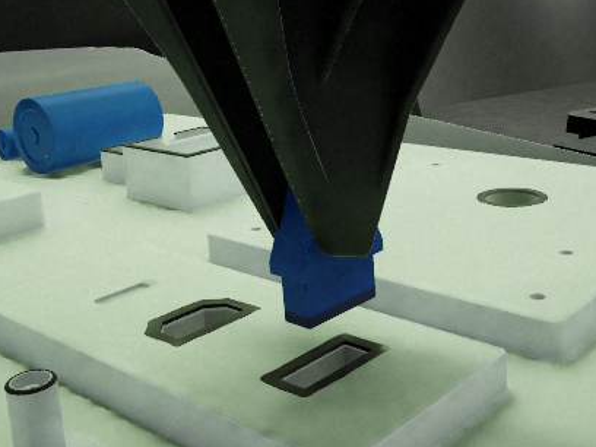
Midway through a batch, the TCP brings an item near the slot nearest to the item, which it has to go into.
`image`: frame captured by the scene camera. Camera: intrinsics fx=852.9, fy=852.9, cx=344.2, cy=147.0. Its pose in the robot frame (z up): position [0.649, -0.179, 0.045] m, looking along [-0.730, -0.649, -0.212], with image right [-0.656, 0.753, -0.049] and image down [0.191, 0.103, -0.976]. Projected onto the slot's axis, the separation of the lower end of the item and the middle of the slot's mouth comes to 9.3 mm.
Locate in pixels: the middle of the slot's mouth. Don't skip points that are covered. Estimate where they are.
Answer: [325, 363]

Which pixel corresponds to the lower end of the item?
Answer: [331, 308]

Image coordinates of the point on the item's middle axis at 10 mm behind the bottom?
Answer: [328, 259]

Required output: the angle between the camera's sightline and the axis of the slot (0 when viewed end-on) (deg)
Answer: 64 deg

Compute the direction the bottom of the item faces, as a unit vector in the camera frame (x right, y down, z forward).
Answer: [0.07, 0.98, 0.21]

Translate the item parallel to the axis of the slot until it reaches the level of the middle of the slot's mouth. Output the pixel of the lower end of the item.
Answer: [334, 353]

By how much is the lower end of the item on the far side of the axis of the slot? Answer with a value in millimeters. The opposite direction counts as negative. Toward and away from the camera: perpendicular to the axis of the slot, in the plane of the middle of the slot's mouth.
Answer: 3.8

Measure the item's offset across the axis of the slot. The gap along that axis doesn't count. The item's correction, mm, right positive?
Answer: -1.7 mm

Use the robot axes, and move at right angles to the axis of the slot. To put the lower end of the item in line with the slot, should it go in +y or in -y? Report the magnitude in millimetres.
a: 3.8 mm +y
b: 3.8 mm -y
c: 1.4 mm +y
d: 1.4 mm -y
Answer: c

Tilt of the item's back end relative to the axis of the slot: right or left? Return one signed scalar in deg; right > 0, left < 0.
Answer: -1

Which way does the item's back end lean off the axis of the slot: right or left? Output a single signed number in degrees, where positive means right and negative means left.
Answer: -1

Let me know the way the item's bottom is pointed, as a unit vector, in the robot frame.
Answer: [-0.01, 0.01, -1.00]

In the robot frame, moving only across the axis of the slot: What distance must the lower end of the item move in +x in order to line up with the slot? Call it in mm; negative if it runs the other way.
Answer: 3.9

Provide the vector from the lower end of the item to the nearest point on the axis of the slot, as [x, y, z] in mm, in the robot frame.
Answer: [3.9, 1.4, 0.0]

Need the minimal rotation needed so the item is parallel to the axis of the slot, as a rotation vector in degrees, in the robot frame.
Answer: [-1, -1, 0]
